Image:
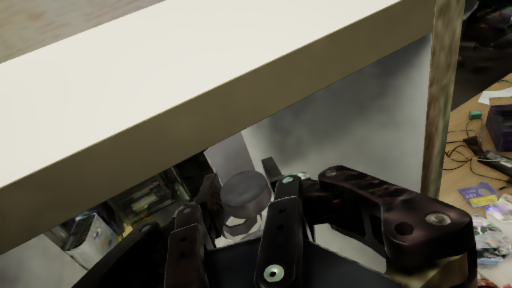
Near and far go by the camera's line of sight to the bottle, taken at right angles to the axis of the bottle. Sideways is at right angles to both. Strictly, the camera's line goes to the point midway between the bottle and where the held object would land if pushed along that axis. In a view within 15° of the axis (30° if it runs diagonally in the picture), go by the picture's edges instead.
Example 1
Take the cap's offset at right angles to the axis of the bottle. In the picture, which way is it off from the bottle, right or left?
right

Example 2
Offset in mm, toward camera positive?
-1.2 mm

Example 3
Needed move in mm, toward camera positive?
1.2 mm
